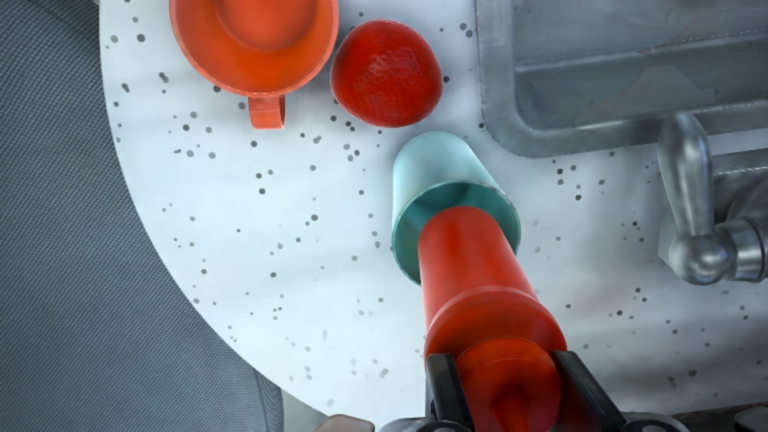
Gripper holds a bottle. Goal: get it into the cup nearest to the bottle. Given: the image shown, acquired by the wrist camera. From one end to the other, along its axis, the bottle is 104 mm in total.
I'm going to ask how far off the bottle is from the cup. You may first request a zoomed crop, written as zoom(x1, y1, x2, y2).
zoom(250, 62, 620, 432)
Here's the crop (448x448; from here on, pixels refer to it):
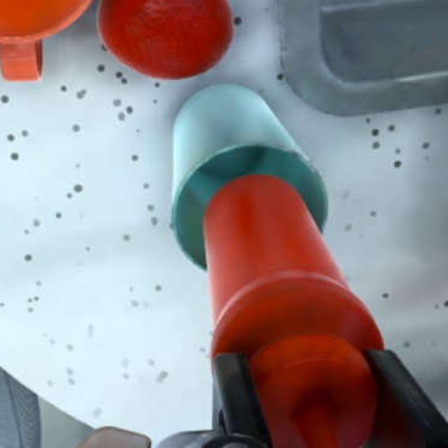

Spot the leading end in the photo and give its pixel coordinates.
(254, 220)

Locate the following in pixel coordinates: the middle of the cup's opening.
(250, 214)

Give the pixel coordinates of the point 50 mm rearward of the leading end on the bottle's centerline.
(280, 307)

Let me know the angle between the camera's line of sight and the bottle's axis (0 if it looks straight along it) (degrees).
26.3 degrees

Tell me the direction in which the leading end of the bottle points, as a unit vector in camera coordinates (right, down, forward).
[-0.02, -0.39, 0.92]

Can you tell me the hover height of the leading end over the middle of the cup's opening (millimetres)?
4 mm

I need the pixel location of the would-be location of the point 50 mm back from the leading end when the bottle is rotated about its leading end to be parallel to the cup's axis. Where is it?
(286, 318)

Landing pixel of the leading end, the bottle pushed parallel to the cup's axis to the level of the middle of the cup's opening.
(252, 214)

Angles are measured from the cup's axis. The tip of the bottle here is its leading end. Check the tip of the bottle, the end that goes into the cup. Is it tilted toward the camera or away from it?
Away from it

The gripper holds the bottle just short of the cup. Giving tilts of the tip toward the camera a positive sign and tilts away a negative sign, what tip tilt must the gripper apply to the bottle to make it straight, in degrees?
+4.1°

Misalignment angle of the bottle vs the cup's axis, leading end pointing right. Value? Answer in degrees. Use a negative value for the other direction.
0.6

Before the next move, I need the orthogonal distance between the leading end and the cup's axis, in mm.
1 mm
